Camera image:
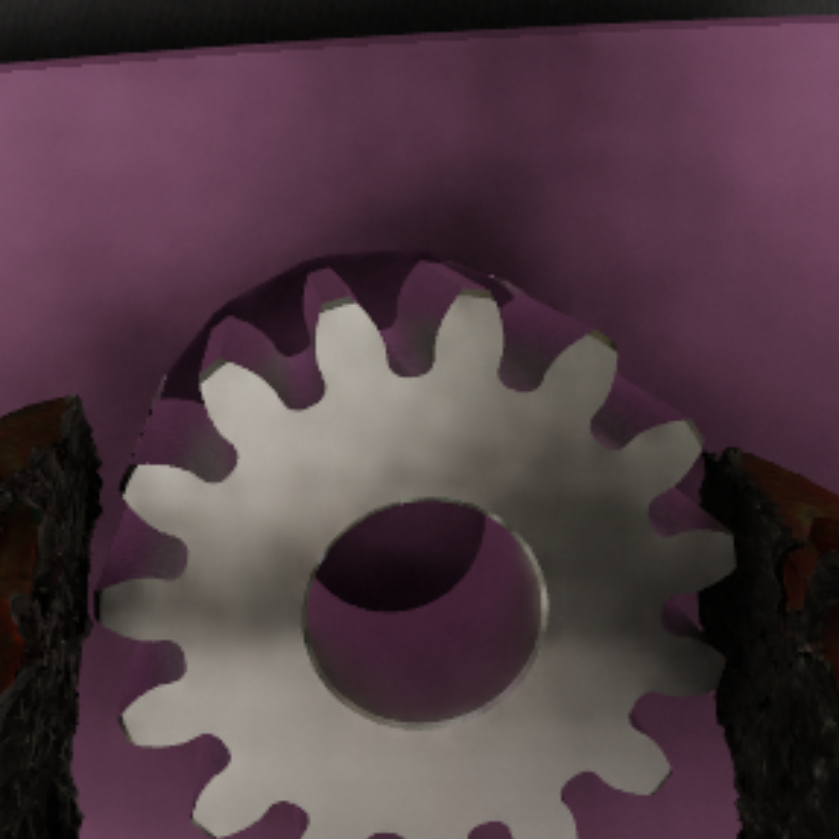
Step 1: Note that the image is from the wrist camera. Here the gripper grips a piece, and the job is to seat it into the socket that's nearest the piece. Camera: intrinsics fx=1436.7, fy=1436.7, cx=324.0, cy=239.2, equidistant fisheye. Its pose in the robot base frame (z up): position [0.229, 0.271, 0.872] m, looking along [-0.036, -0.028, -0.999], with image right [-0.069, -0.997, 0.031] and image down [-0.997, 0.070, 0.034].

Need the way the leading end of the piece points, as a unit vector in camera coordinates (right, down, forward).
[-0.05, -0.05, 1.00]
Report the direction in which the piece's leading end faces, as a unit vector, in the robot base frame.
[0.02, 0.01, -1.00]
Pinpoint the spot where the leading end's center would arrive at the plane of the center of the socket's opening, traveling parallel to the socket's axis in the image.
[374, 473]
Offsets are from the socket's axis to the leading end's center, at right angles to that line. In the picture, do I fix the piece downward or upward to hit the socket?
Fix it downward in the picture.
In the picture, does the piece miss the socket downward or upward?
It misses upward in the picture.
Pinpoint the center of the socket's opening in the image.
[382, 496]
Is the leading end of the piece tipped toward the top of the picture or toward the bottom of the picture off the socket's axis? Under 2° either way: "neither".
neither
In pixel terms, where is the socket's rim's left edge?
[133, 497]
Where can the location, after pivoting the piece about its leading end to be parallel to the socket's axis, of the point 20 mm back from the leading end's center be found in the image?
[413, 588]
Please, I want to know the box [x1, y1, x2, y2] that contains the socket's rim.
[133, 251, 621, 727]
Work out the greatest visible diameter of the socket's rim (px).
488 px
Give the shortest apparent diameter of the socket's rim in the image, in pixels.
473 px
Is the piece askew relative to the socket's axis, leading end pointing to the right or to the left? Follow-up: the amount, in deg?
Left, 1°
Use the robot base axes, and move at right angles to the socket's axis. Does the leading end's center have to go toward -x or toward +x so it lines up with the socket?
-x
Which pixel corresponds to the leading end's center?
[390, 521]
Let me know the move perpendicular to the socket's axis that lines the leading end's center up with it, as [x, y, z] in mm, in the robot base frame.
[-2.3, -0.5, 0.0]
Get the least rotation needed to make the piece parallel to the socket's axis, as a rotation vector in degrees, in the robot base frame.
[-1, 1, 0]
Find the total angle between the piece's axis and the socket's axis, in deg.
1°
